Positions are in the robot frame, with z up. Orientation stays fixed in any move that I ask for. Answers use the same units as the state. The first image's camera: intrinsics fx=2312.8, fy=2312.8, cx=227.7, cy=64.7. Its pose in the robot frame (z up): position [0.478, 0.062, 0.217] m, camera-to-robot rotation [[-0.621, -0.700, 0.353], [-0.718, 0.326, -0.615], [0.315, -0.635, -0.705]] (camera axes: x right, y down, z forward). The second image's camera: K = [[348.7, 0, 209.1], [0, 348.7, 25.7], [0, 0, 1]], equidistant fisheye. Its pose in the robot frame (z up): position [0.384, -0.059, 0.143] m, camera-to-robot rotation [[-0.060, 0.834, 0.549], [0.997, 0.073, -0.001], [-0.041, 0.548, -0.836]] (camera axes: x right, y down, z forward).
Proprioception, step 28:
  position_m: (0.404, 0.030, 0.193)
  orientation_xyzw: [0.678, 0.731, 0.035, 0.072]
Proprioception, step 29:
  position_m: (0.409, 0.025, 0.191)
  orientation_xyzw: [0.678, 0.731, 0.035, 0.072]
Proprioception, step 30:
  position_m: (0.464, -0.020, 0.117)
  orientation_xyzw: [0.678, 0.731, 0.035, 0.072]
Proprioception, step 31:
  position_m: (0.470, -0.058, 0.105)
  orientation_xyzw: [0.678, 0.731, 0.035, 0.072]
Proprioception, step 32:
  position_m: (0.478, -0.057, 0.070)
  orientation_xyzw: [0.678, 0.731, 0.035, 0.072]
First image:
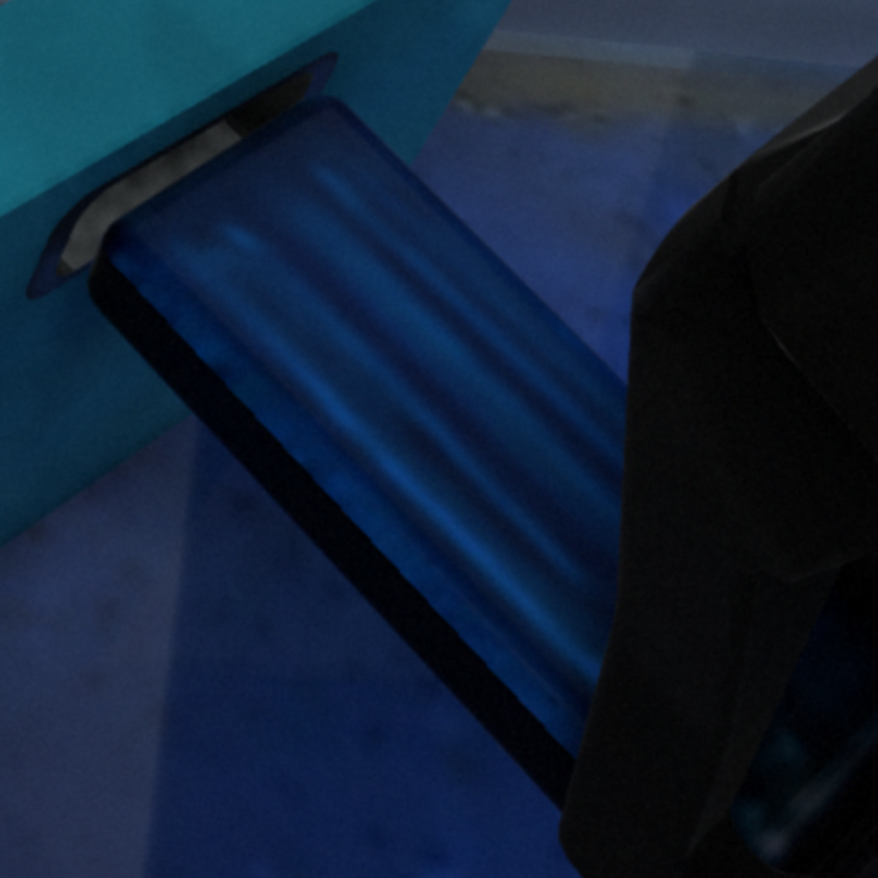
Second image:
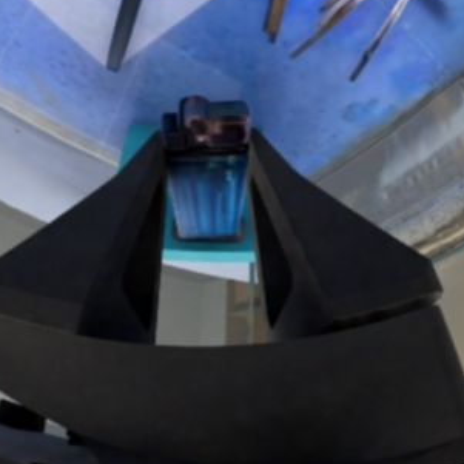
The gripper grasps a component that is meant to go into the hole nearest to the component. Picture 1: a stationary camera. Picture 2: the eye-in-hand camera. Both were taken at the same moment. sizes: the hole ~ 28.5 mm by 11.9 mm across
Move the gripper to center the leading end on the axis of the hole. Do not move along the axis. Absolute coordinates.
(0.478, -0.057, 0.070)
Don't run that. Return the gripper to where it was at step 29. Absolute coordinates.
(0.409, 0.025, 0.191)
